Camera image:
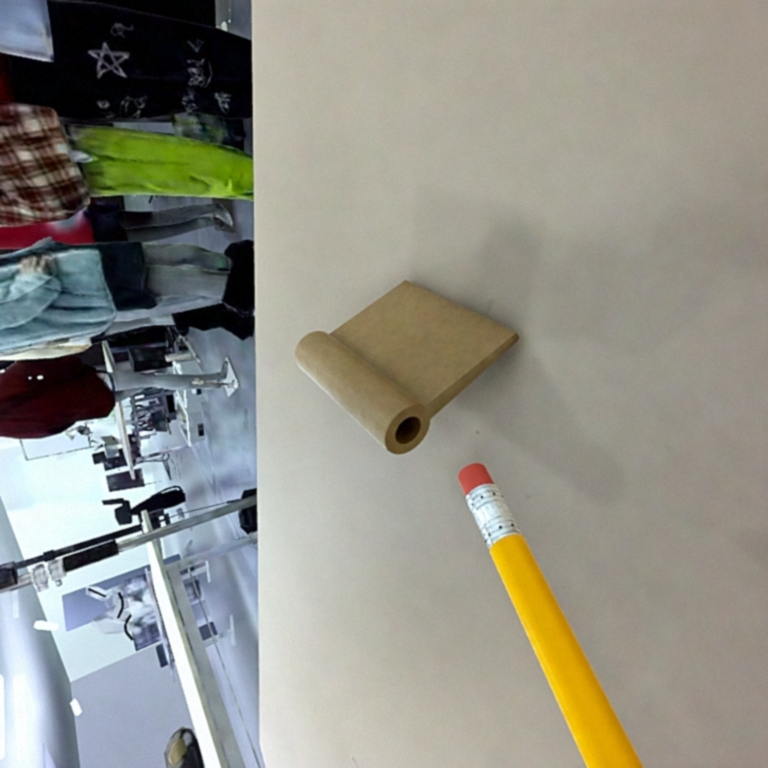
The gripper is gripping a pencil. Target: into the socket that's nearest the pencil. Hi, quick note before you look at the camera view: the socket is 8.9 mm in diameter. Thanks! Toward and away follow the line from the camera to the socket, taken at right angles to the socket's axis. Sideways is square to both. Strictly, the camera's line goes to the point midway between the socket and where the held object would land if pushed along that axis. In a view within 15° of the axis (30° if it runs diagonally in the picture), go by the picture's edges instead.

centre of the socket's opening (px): [408, 430]
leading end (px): [471, 471]
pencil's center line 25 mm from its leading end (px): [521, 576]
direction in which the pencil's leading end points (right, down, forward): [-0.25, -0.65, 0.72]
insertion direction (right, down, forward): [-0.56, -0.43, 0.71]
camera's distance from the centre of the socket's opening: 13.5 cm
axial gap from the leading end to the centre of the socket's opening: 29 mm
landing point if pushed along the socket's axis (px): [397, 410]
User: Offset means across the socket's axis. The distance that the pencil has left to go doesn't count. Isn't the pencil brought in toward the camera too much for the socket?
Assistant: Yes
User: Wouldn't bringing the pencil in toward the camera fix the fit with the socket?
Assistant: No
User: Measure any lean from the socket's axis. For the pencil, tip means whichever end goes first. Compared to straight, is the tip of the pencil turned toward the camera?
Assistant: No
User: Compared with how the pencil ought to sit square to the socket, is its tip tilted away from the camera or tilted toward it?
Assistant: Away from the camera
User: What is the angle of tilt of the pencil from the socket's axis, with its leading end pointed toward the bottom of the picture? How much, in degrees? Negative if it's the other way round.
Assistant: -21
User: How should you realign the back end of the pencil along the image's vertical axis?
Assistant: Tilt it up
